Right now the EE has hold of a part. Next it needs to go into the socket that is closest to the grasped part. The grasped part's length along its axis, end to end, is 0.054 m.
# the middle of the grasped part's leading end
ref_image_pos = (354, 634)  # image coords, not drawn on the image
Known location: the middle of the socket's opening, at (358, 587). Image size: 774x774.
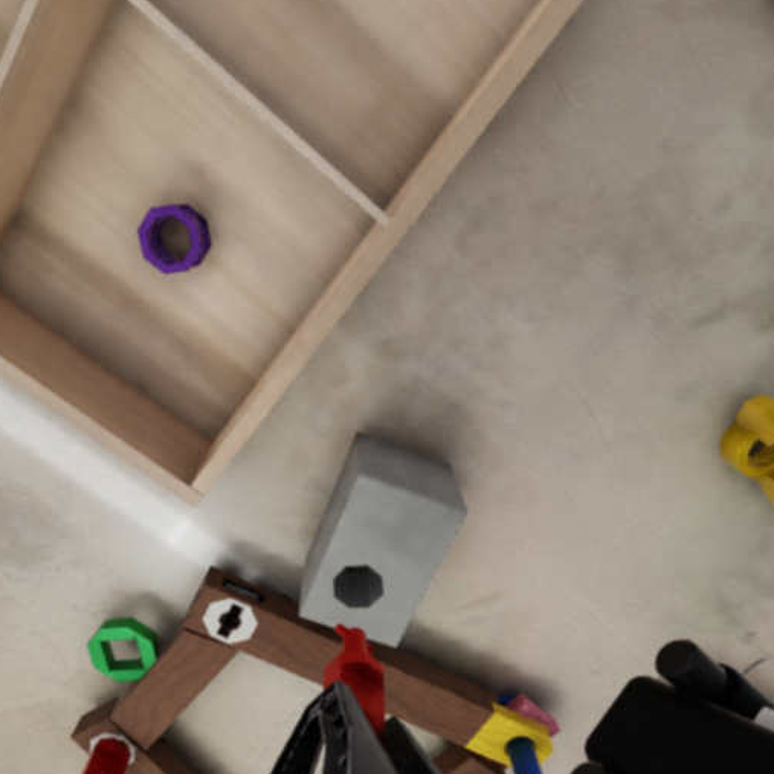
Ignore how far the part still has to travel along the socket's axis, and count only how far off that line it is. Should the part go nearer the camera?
No
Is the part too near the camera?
Yes
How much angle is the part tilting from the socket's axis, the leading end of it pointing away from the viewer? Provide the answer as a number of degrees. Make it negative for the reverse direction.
0.2
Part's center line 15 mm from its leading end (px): (354, 662)
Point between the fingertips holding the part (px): (356, 716)
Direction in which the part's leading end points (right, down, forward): [0.07, -0.46, 0.88]
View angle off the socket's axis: 32.0°
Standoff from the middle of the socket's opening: 33 mm
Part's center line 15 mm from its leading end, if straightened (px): (354, 662)
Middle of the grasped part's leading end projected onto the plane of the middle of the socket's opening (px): (353, 583)
